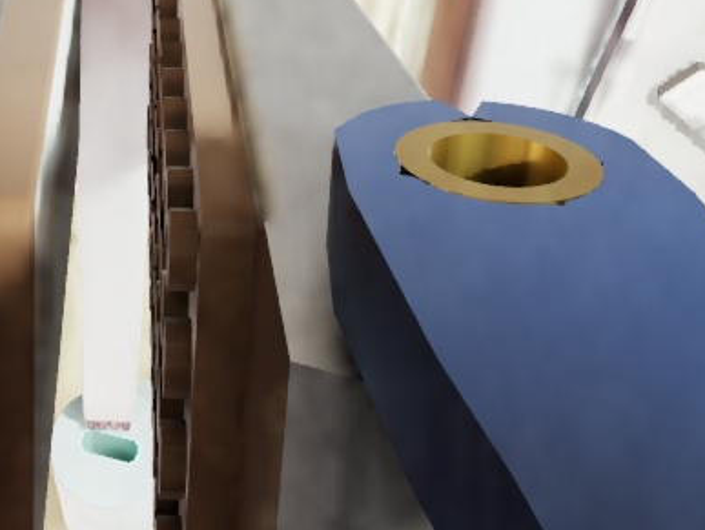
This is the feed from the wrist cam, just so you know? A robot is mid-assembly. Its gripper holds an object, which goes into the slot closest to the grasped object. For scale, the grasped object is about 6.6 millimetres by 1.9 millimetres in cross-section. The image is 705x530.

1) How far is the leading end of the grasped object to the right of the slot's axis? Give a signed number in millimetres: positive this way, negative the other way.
0

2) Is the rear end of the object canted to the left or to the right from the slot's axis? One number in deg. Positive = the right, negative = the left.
1

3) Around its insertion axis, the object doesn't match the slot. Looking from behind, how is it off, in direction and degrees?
Counter-clockwise by 13°

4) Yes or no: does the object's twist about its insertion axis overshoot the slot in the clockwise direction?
No

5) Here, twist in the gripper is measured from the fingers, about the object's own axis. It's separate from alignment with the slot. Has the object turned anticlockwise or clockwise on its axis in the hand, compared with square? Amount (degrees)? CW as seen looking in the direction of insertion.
0 degrees

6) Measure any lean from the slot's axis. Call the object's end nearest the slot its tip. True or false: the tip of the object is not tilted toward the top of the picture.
True

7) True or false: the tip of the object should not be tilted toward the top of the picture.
False

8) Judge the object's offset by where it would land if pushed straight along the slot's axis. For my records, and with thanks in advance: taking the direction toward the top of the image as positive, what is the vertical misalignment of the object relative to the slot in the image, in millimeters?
+2 mm

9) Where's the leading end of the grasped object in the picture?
(108, 426)

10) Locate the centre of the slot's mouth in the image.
(109, 446)

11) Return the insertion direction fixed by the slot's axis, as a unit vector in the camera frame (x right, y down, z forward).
[0.00, 0.39, 0.92]

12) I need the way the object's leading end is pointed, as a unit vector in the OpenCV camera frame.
[-0.01, 0.50, 0.87]

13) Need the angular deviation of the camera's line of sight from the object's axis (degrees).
18

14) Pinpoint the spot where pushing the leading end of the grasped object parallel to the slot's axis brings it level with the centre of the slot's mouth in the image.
(109, 430)

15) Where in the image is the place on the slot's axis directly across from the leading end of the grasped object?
(109, 442)
